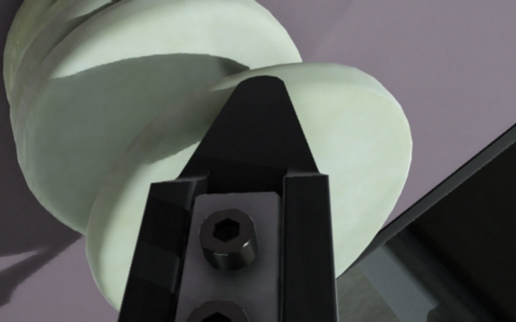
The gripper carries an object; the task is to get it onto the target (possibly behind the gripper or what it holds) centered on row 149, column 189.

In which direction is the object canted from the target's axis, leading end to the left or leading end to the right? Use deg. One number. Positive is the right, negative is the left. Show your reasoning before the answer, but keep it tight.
Leading end at (256, 205)
10 mm back along its center line: (275, 236)
If it were straight, that would be at (274, 236)
The difference has a component of 1.1 px to the right
At about 4.6 px/mm, that's 1.1 / 4.6 = 0.2 mm
Its tail end leans asin(0.2 / 10) = 1° that way, so its leading end points to the left
So: -1
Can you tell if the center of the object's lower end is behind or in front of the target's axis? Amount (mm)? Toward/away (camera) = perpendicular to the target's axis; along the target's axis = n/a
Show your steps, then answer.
Leading end at (256, 205), target at (189, 149)
Gap along the axis ≈ 22.2 mm
Pushed straight on, it lands at (222, 147)
Its miss has a component of 13.2 px away from the viewer
Scale that way ≈ 2.91 px/mm
Offset = 13.2 / 2.91 = 4.5 mm
So: 4.5 mm behind
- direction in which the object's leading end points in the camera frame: [-0.43, -0.66, 0.62]
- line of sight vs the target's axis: 42°
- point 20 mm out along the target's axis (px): (217, 203)
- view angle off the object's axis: 52°
